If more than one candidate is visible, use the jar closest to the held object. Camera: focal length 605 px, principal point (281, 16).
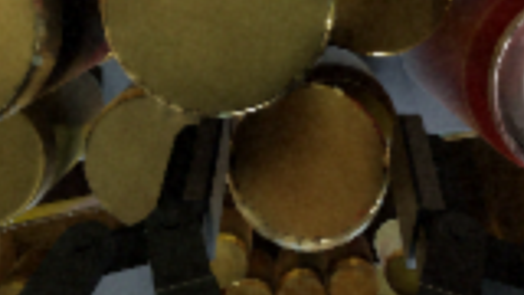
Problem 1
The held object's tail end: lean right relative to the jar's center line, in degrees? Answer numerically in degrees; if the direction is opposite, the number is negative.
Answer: 5.7
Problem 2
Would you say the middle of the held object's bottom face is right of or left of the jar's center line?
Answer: left
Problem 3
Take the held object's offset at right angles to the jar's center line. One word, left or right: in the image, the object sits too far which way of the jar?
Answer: left
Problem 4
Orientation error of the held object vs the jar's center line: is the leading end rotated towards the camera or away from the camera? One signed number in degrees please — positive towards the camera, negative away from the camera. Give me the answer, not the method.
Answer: -29.9
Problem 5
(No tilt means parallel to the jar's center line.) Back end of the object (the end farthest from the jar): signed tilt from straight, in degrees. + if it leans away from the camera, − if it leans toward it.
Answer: -29.9°
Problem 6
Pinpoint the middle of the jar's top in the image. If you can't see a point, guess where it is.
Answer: (336, 148)
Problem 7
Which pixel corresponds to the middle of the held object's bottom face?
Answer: (307, 165)
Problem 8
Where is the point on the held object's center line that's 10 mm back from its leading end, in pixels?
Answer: (308, 159)
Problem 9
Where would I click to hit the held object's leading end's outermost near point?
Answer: (288, 91)
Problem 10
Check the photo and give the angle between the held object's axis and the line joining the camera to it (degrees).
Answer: 11.3
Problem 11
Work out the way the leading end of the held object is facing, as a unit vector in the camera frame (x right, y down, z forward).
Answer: [0.00, 0.42, 0.91]
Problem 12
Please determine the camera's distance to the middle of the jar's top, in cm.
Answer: 21.3 cm
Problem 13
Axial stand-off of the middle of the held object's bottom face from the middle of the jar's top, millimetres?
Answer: Hard to tell at this size: roughly 2 to 24 mm. A closer look would settle it.
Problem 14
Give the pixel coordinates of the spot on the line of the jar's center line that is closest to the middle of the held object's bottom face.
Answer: (340, 161)
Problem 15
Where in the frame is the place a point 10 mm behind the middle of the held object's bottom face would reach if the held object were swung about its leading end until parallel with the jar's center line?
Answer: (309, 176)
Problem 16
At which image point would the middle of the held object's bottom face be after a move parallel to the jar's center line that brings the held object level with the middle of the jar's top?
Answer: (306, 152)
